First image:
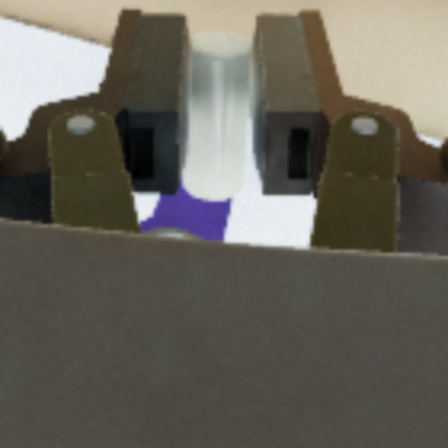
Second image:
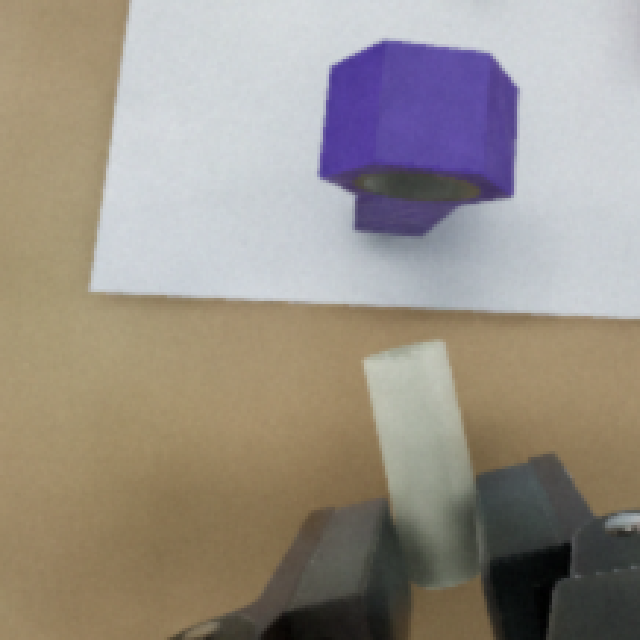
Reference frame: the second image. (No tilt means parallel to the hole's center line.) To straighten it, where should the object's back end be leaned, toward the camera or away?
It should be leaned toward the camera.
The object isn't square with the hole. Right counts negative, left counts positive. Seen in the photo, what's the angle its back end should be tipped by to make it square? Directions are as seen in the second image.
17°
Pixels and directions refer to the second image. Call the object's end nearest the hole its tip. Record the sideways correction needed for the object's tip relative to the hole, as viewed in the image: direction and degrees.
Right, 17°
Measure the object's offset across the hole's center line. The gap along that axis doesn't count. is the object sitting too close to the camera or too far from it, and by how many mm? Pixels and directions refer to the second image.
too close to the camera, 2.1 mm
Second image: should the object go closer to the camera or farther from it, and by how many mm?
farther from the camera, 2.1 mm
